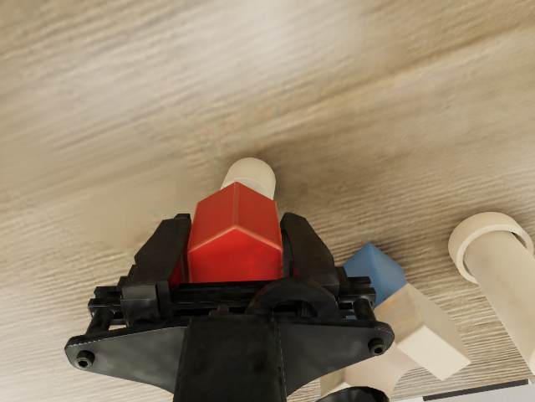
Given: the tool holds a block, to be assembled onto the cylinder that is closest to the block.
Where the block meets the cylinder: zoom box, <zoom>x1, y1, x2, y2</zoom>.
<zoom>180, 140, 330, 290</zoom>
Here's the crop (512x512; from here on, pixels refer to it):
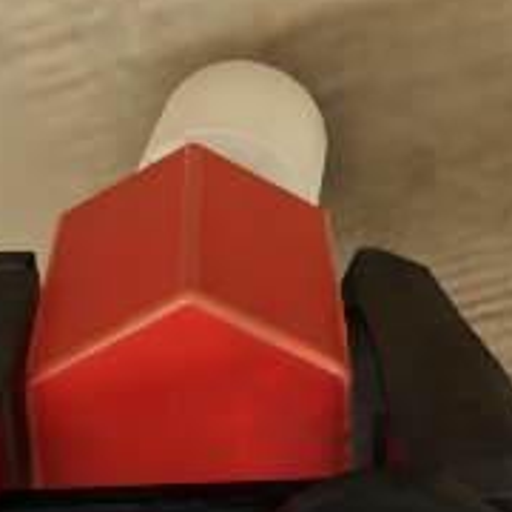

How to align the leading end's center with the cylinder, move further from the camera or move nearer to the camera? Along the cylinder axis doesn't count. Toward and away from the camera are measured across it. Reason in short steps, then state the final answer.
Leading end at [196, 279], cylinder at [219, 218]
Gap along the axis ≈ 12.1 mm
Pushed straight on, it lands at [208, 240]
Its miss has a component of 24.4 px further from the camera
Scale that way ≈ 5.84 px/mm
Offset = 24.4 / 5.84 = 4.2 mm
Final answer: Nearer

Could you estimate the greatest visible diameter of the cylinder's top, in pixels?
190

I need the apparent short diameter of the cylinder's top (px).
167

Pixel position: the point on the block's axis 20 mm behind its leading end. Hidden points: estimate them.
[194, 358]

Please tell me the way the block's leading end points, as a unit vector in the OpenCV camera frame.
[-0.06, -0.47, 0.88]

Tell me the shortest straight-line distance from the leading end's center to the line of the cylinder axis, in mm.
4.2
